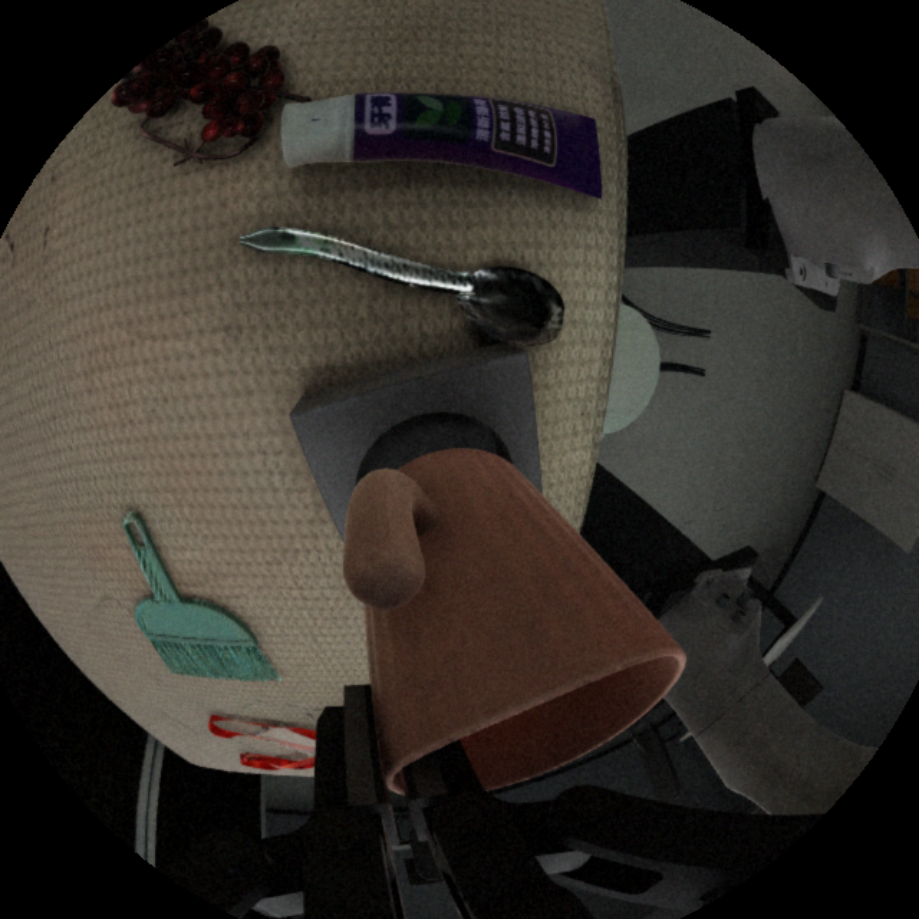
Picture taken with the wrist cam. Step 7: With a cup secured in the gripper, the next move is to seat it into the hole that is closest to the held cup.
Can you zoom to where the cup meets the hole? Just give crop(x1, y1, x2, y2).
crop(260, 290, 750, 780)
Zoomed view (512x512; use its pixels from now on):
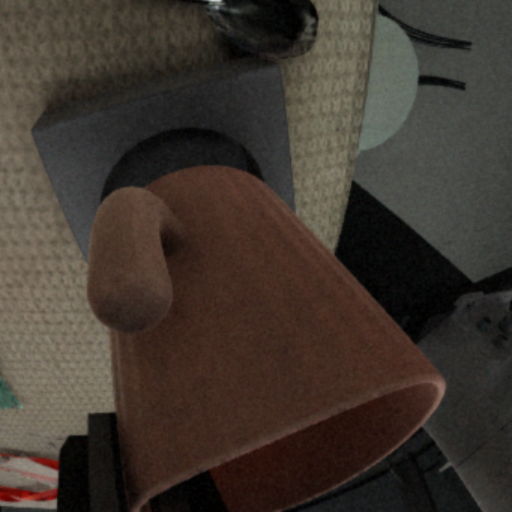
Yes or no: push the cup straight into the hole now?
No. Move the cup 5 mm towards the camera. Then push it straight in.
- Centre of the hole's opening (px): (185, 209)
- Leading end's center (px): (199, 248)
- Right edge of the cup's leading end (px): (282, 214)
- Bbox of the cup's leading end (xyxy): [107, 163, 283, 312]
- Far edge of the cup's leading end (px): (221, 304)
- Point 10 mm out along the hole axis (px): (190, 221)
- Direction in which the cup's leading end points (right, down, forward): [-0.26, -0.42, 0.87]
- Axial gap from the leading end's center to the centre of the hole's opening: 24 mm
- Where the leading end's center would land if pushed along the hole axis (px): (188, 218)
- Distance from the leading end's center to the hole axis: 5 mm
